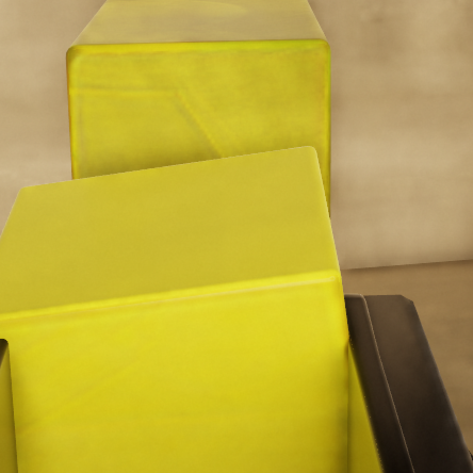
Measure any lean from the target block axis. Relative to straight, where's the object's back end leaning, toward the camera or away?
It's leaning away from the camera.
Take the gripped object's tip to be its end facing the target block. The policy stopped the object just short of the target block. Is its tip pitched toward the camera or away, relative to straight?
Its tip is pitched toward the camera.
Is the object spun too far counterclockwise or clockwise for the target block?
Counterclockwise
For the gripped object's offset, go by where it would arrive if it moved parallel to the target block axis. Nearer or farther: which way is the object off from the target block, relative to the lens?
Farther
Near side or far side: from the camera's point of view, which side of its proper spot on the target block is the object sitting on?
Far side
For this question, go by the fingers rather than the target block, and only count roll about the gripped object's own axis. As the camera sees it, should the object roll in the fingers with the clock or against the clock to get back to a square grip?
with the clock
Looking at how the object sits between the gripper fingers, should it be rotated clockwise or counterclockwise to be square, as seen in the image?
Clockwise
